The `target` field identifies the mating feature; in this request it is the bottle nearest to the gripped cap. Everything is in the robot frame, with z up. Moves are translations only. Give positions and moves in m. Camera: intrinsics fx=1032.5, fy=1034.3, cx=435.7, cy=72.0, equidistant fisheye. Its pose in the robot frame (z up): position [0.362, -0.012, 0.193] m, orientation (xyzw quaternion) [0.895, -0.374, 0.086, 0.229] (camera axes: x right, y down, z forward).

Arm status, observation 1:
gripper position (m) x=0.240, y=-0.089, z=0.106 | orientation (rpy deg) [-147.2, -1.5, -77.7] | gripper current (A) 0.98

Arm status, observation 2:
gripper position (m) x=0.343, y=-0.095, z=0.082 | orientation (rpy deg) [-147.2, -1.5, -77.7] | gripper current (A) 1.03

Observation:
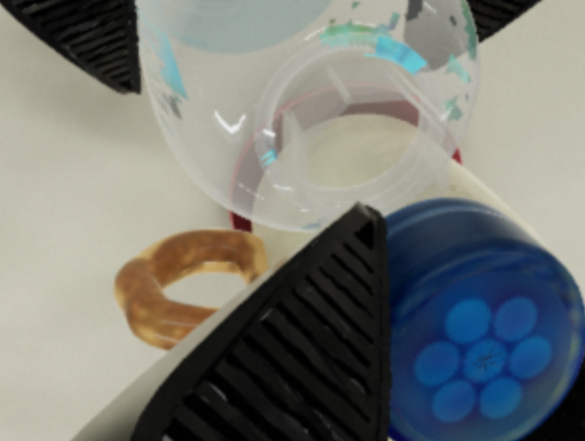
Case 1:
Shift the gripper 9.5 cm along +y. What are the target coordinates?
x=0.343, y=0.000, z=0.082
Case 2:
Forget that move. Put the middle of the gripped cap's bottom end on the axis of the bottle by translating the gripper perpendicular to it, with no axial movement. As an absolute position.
x=0.349, y=-0.088, z=0.082
